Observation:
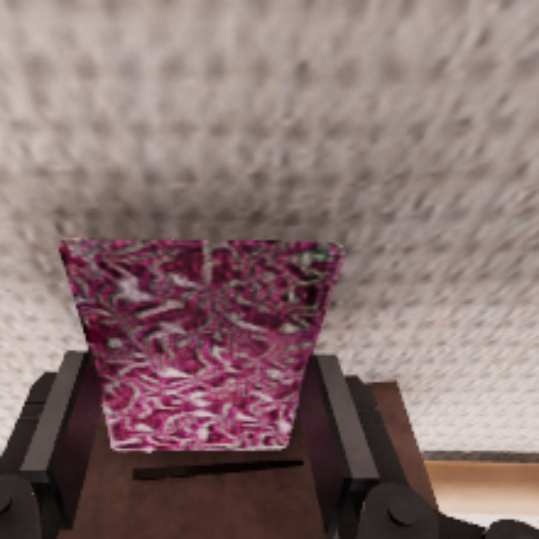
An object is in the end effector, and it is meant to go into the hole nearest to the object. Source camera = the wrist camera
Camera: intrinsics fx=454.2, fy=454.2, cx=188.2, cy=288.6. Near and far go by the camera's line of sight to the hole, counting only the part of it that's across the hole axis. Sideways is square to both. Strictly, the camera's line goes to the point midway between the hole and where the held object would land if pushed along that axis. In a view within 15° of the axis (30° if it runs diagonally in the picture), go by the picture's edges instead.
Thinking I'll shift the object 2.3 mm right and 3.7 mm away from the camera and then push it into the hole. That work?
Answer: No. That move goes the wrong way. Swing the object's back end 11° left and 3° toward the camera, pivoting on its leading end. Move the object 2.3 mm right and 3.7 mm toward the camera. Then guide it straight in.
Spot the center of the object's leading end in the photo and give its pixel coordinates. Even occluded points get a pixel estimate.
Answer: (199, 450)
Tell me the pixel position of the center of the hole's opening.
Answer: (216, 470)
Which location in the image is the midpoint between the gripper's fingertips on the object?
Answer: (199, 384)
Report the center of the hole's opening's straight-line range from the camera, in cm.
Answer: 17.0 cm
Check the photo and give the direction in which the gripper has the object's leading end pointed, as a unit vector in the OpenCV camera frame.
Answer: [0.02, 0.72, 0.70]
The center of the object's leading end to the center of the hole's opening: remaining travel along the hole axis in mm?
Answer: Unclear at this size: about 0 to 17 mm. A closer look would settle it.
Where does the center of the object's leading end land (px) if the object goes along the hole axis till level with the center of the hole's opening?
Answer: (205, 463)
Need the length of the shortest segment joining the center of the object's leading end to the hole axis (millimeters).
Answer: 4.4
